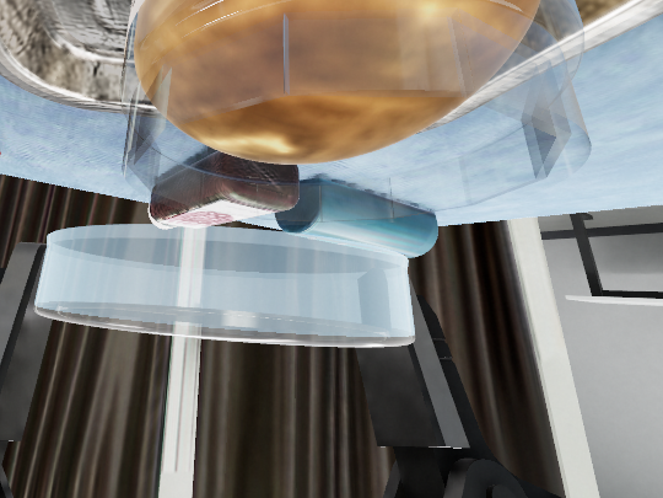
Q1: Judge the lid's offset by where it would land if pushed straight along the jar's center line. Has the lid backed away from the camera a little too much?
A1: Yes

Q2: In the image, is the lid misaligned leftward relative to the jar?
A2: Yes

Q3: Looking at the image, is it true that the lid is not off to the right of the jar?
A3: Yes

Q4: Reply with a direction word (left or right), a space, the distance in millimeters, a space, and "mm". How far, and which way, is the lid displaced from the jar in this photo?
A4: left 20.5 mm
